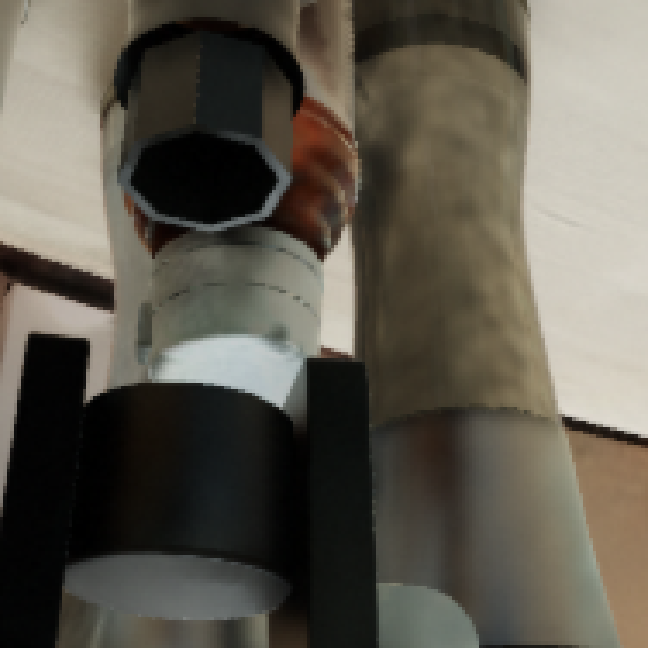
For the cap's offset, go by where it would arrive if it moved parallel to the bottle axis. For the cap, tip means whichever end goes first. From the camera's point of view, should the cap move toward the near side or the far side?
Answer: Toward the near side.
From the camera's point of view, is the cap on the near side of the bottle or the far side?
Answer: The far side.
